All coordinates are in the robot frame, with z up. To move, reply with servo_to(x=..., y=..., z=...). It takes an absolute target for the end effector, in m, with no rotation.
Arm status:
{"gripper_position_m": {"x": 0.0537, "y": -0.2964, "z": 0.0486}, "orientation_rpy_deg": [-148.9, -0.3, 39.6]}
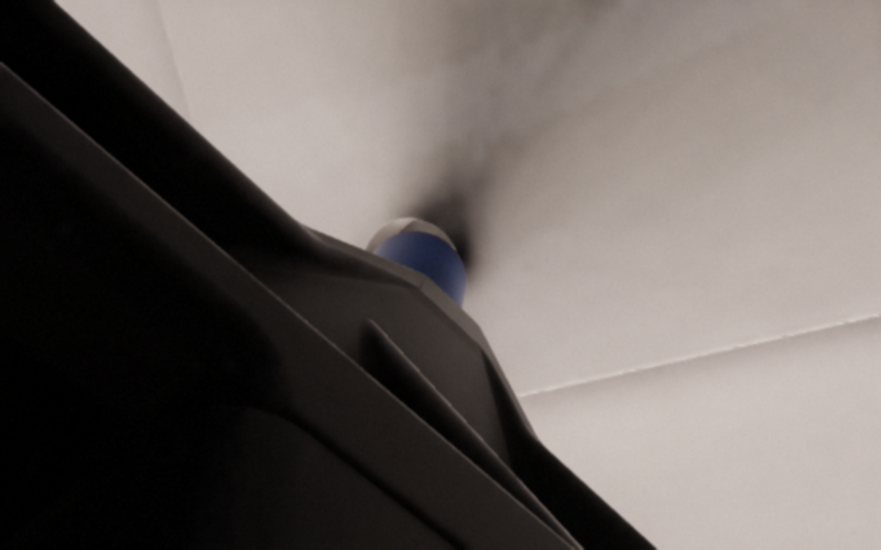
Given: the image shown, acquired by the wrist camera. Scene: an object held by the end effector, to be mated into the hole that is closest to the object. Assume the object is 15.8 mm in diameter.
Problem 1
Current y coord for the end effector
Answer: -0.2964 m
